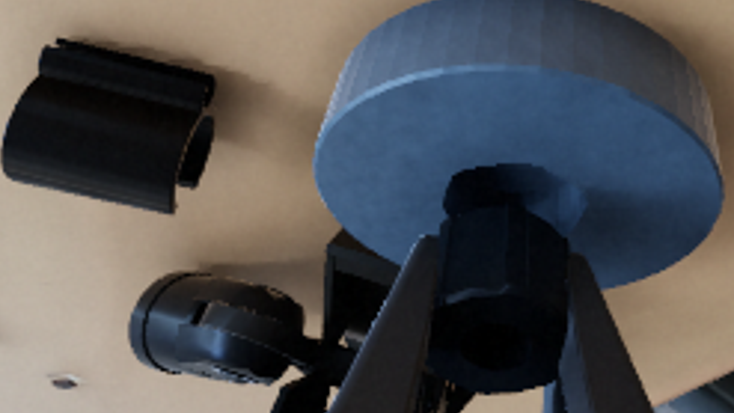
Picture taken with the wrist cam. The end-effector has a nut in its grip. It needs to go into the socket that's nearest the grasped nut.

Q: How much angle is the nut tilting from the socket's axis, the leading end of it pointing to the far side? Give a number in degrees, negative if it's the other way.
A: +16

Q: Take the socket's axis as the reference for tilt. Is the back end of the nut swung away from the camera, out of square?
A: No

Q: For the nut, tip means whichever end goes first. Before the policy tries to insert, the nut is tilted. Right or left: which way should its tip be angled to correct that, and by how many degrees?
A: Right, 2 degrees
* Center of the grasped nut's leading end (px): (500, 253)
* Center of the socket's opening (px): (513, 205)
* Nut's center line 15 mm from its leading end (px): (495, 341)

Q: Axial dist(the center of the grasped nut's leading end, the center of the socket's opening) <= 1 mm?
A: No
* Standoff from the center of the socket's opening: 7.5 mm
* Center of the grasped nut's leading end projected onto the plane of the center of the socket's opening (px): (504, 208)
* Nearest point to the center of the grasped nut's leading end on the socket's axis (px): (509, 249)
